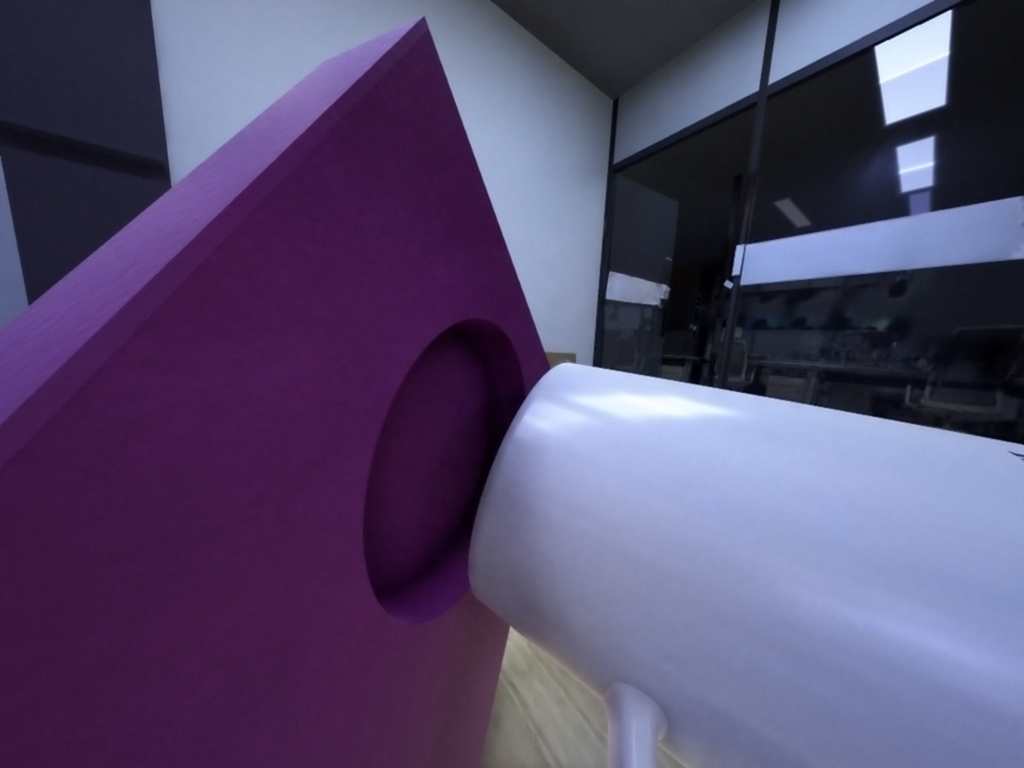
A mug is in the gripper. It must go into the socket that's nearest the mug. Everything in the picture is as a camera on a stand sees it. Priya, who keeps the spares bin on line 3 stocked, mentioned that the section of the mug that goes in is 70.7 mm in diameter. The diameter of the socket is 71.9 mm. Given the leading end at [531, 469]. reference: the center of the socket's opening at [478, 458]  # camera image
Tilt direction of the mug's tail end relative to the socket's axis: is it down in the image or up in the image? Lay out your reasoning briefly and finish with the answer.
Leading end at [531, 469]
50 mm back along its center line: [721, 553]
If it were straight, that would be at [727, 511]
The difference has a component of 43.5 px down in the image
At about 4.51 px/mm, that's 43.5 / 4.51 = 9.6 mm
Its tail end leans asin(9.6 / 50) = 11° that way, so its leading end points up in the image
=> down
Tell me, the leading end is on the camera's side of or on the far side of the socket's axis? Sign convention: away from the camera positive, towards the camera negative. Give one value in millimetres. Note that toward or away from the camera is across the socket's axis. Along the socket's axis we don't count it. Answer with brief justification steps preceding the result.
Leading end at [531, 469], socket at [478, 458]
Gap along the axis ≈ 9.5 mm
Pushed straight in, it lands at [502, 463]
Its miss has a component of 25.0 px away from the camera
Scale that way ≈ 1.4 px/mm
Offset = 25.0 / 1.4 = 17.9 mm
=> 17.9
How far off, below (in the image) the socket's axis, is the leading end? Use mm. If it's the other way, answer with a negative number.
0.1
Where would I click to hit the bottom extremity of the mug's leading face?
[487, 583]
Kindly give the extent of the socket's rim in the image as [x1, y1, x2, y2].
[363, 319, 526, 623]
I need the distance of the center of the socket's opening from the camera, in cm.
8.2 cm
